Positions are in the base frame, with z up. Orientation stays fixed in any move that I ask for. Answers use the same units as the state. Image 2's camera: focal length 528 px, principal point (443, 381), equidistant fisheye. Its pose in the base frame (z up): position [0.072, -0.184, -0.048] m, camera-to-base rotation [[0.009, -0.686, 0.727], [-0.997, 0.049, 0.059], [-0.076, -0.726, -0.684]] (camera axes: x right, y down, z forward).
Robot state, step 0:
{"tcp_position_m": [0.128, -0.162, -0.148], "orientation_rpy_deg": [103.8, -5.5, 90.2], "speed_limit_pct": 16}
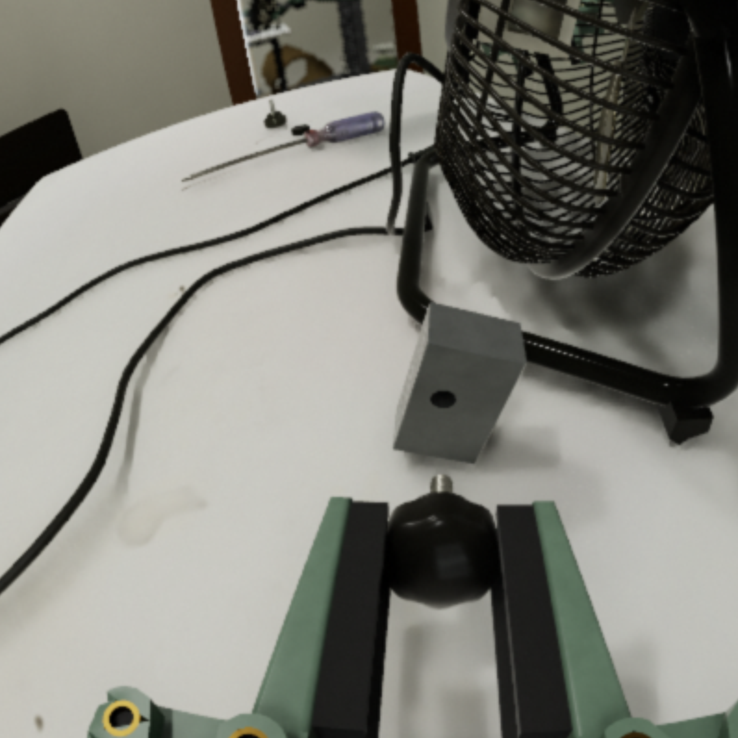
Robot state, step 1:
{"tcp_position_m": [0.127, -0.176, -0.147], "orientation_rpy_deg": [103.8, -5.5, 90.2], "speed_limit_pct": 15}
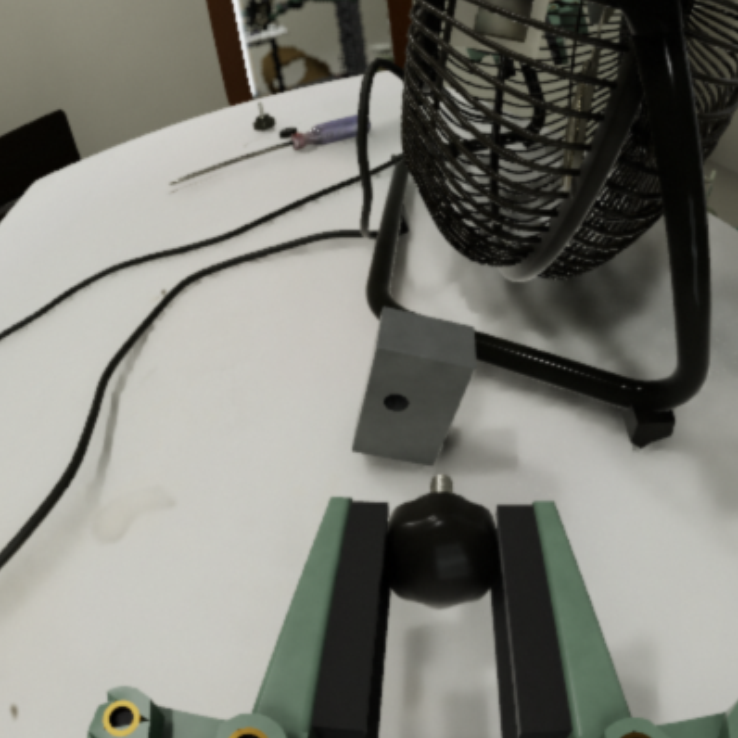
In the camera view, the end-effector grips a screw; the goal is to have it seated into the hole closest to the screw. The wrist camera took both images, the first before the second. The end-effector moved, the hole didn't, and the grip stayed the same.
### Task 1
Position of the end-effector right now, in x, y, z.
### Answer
[0.127, -0.176, -0.147]

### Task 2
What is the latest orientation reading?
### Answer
[103.8, -5.5, 90.2]

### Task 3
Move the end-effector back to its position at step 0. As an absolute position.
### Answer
[0.128, -0.162, -0.148]
